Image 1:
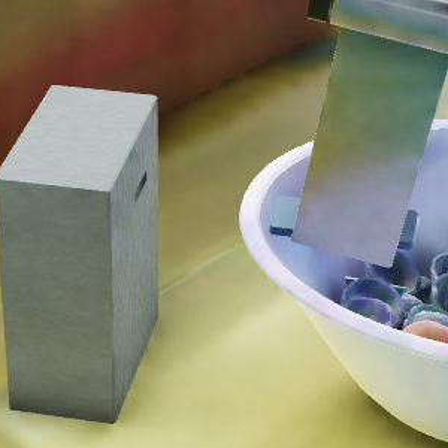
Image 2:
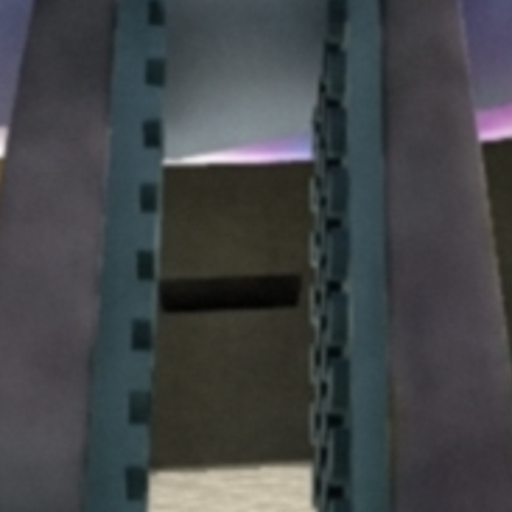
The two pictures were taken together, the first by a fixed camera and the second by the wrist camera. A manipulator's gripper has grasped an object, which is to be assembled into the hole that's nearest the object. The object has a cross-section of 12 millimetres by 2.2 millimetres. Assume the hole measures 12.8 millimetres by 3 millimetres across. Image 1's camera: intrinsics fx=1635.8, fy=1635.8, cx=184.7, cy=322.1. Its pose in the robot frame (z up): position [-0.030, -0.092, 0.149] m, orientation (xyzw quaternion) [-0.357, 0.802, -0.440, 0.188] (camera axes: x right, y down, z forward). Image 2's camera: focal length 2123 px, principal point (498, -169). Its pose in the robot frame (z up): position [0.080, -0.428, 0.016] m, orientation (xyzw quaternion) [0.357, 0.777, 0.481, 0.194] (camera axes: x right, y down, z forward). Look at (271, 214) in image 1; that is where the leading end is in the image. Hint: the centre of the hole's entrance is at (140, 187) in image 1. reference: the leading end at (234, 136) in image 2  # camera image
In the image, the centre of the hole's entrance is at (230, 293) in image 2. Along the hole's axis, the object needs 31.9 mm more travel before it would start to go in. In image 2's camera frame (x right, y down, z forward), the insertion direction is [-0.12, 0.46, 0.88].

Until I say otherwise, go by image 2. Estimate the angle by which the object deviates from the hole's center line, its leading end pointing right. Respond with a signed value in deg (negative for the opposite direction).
-1.4

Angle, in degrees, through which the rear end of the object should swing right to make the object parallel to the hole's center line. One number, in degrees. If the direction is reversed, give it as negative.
-1.4
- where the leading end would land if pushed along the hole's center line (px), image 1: (140, 199)
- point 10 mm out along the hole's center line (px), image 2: (231, 260)
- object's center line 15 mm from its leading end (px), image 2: (240, 66)
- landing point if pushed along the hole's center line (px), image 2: (231, 257)
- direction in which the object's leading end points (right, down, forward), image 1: [-0.97, -0.12, 0.20]

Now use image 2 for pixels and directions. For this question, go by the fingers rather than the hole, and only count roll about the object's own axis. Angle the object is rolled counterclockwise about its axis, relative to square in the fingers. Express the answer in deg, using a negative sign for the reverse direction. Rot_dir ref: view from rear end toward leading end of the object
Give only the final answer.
13.4
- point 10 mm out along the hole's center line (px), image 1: (181, 191)
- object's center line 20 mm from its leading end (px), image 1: (355, 223)

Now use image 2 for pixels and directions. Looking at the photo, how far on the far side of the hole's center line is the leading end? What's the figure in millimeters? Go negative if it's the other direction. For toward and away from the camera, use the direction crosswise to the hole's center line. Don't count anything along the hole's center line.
3.2

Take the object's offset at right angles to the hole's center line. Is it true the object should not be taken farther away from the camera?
Yes

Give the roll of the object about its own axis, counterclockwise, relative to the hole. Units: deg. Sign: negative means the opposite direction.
10.8
